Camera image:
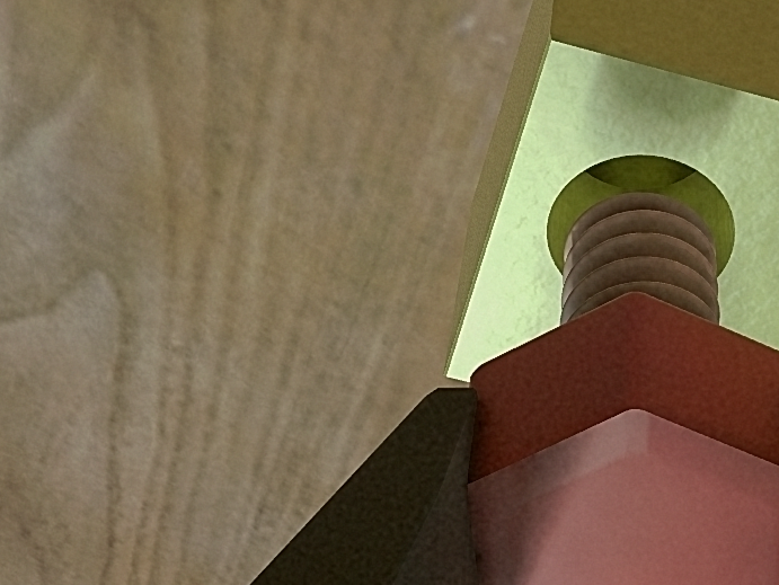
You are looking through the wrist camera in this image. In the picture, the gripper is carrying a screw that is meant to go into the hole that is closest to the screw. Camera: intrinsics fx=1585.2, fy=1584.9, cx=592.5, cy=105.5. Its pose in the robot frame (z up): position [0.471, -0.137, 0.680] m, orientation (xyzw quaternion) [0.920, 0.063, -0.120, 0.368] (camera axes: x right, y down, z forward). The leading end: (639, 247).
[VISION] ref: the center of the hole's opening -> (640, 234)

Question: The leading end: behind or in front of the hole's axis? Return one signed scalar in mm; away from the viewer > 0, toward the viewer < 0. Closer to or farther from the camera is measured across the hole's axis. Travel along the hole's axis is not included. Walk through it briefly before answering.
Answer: Leading end at (639, 247), hole at (640, 234)
Gap along the axis ≈ 9.8 mm
Pushed straight in, it lands at (639, 181)
Its miss has a component of 52.9 px toward the viewer
Scale that way ≈ 9.55 px/mm
Offset = 52.9 / 9.55 = 5.5 mm
Final answer: -5.5
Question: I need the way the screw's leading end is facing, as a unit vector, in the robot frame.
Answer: [-0.23, -0.21, -0.95]
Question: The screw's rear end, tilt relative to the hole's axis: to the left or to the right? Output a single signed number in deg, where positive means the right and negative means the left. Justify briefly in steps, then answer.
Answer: Leading end at (639, 247)
30 mm back along its center line: (641, 522)
If it were straight, that would be at (640, 515)
The difference has a component of 0.7 px to the right
At about 15.44 px/mm, that's 0.7 / 15.44 = 0.0 mm
Its rear end leans asin(0.0 / 30) = 0° that way
Final answer: 0
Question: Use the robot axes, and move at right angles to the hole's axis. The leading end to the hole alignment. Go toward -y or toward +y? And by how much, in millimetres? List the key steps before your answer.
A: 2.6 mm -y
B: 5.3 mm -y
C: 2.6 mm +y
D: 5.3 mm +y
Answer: Move to the right ≈ 0.1 mm, along [0.97, 0.05, -0.25]
Move away from the viewer ≈ 5.5 mm, along [0.11, -0.97, 0.22]
y: 0.1 × 0.05 + 5.5 × -0.97 = -5.3 mm
Final answer: B
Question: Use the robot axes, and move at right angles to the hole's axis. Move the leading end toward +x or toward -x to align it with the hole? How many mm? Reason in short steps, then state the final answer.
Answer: Move to the right ≈ 0.1 mm, along [0.97, 0.05, -0.25]
Move away from the viewer ≈ 5.5 mm, along [0.11, -0.97, 0.22]
x: 0.1 × 0.97 + 5.5 × 0.11 = 0.7 mm
Final answer: 0.7 mm +x
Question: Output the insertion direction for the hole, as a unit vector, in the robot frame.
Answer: [-0.23, -0.24, -0.94]
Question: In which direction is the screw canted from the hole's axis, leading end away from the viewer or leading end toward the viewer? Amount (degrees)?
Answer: 1° toward
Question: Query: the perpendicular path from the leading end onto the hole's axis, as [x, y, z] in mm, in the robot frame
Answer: [0.7, -5.4, 1.2]
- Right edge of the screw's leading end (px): (715, 247)
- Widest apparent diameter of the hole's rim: 188 px
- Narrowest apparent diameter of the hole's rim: 155 px
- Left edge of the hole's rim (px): (546, 234)
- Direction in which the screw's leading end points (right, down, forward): [0.02, -0.52, 0.85]
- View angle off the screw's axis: 36°
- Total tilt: 1°
